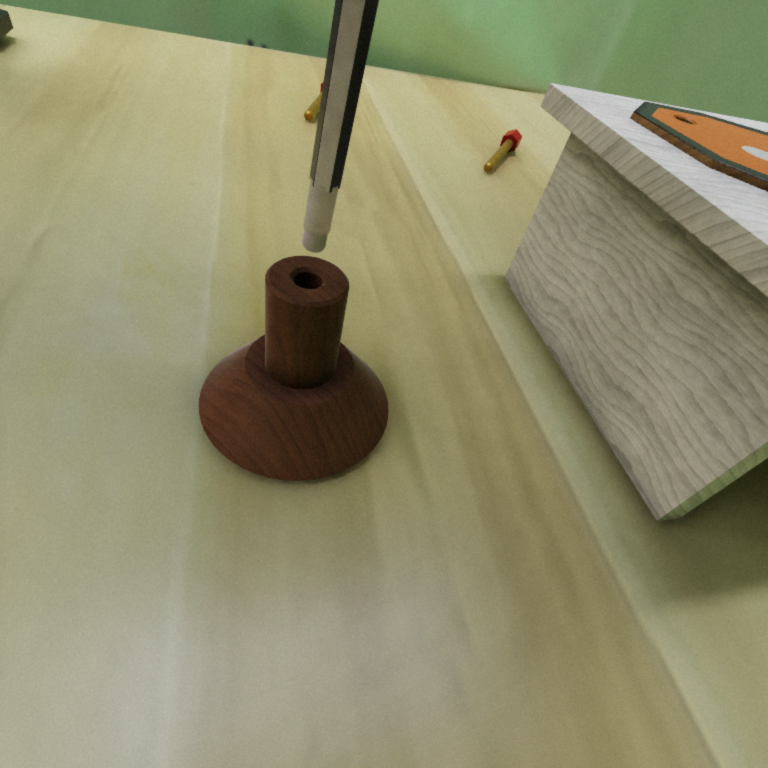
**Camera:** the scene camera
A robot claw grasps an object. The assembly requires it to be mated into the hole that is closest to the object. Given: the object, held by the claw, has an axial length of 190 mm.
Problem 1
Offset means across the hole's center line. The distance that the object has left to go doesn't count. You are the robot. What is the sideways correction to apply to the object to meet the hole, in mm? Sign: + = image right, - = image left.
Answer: -0.7 mm
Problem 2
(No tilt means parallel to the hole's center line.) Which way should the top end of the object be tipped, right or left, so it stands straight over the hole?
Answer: It should be tipped left.
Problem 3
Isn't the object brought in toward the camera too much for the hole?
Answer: Yes
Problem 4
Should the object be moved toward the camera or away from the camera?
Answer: away from the camera
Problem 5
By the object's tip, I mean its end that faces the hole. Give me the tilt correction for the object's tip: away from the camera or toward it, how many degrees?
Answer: Toward the camera, 7°
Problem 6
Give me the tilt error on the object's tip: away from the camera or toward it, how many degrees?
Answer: Away from the camera, 7°
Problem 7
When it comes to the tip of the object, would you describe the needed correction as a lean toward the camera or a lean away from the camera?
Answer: Toward
